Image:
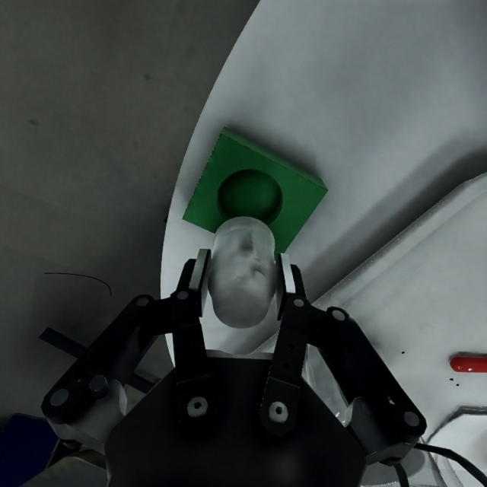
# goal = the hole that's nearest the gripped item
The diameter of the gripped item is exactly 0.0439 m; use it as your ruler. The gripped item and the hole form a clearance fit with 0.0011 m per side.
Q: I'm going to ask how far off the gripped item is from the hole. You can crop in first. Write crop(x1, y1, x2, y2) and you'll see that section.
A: crop(120, 140, 390, 410)
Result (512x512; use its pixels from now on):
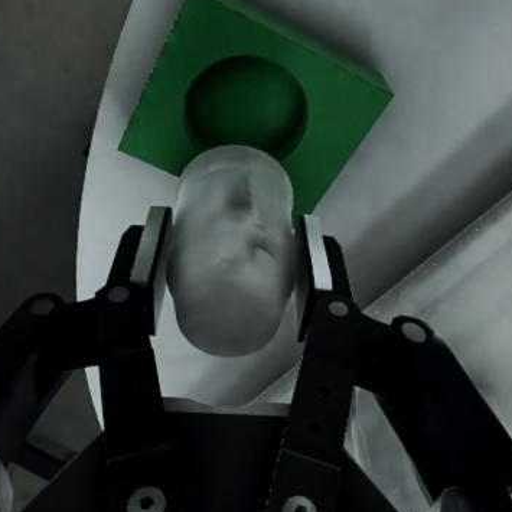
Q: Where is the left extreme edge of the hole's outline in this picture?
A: (182, 116)
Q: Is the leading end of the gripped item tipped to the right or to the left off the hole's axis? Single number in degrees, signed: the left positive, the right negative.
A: -1
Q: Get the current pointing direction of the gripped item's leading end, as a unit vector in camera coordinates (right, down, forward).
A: [0.03, -0.48, 0.88]
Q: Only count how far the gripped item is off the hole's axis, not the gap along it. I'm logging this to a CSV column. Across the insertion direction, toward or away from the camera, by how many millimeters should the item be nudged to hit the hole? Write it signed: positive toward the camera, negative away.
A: 28.6
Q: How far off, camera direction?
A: 28.6 mm too far from the camera.
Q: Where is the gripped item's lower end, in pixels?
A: (234, 197)
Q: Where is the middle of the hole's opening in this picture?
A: (245, 117)
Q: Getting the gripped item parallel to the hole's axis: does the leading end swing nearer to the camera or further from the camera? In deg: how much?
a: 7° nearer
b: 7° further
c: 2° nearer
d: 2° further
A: c
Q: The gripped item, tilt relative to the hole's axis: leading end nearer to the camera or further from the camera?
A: Further
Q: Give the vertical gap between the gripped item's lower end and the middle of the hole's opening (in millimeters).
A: 9.4 mm
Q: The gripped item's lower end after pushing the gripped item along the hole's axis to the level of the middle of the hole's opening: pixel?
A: (234, 184)
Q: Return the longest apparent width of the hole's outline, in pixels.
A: 126 px
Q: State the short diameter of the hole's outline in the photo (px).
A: 116 px
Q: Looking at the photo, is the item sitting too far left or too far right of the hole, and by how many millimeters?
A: Too far left, 3.4 mm
